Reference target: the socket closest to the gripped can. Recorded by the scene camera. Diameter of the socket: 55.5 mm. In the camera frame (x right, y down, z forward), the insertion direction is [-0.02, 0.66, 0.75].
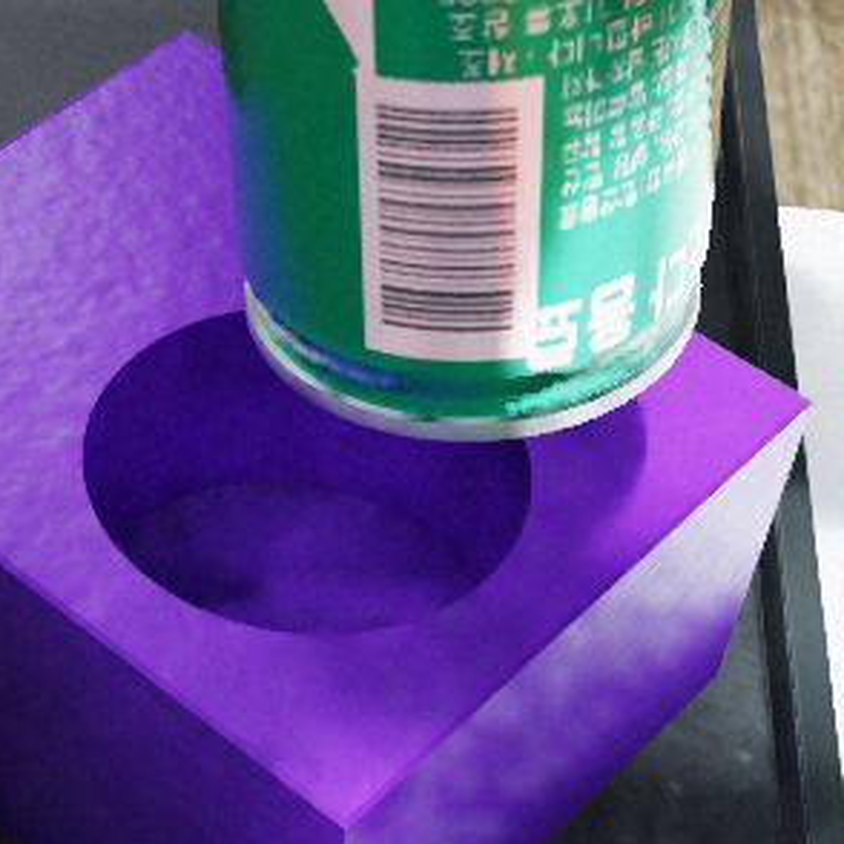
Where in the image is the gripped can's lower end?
(468, 293)
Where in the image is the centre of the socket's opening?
(306, 460)
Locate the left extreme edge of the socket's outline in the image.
(86, 427)
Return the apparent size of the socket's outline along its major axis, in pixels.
450 px
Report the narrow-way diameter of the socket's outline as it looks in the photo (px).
324 px
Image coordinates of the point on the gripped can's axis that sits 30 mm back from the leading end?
(470, 72)
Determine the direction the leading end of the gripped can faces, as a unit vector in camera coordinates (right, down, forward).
[0.10, 0.71, 0.70]
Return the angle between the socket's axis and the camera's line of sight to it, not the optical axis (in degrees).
43.6 degrees
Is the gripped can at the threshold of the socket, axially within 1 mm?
No
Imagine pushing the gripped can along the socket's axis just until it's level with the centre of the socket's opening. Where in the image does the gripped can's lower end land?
(439, 450)
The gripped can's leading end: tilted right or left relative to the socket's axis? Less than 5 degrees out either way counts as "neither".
Right
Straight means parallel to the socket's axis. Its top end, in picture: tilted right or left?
left
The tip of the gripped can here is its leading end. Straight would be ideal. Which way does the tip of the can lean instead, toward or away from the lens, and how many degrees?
Toward the lens, 3.0°
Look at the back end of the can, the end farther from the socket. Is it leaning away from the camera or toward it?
Away
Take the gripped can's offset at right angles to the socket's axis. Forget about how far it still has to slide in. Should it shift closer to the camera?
Yes
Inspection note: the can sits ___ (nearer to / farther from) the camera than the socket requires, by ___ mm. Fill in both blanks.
Farther from, 5 mm
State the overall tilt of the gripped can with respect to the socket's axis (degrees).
8.4 degrees
